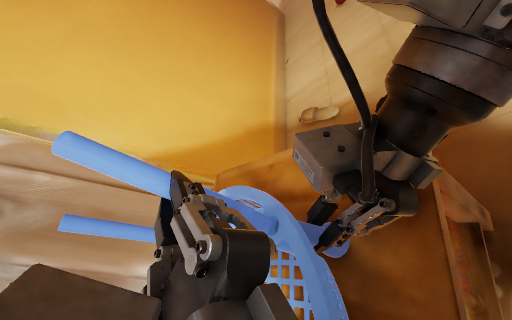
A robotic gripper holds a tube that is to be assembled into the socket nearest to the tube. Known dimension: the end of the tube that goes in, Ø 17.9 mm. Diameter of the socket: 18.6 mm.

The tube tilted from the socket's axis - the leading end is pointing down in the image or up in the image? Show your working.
Leading end at (267, 225)
50 mm back along its center line: (220, 206)
If it were straight, that would be at (223, 216)
The difference has a component of 8.7 px up in the image
At about 1.18 px/mm, that's 8.7 / 1.18 = 7.4 mm
Its back end leans asin(7.4 / 50) = 9° that way, so its leading end points down in the image
=> down
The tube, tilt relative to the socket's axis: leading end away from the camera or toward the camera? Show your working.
If it were straight, the tube would be seen about 50° from end-on
It's seen about 68° from end-on
Its back end leans 68 - 50 = 18° away from the camera, so its leading end points toward the camera
=> toward
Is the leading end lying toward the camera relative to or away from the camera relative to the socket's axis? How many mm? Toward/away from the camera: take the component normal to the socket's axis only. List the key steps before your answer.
Leading end at (267, 225), socket at (272, 225)
Gap along the axis ≈ 3.3 mm
Pushed straight in, it lands at (270, 226)
Its miss has a component of 1.6 px away from the camera
Scale that way ≈ 0.68 px/mm
Offset = 1.6 / 0.68 = 2.4 mm
=> 2.4 mm away
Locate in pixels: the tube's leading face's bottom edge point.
(264, 235)
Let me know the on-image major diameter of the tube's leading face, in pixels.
19
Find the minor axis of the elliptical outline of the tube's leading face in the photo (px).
7
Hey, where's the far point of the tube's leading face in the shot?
(264, 225)
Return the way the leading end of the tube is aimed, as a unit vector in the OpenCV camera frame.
[0.88, 0.42, 0.23]
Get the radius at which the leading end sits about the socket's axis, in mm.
2.7
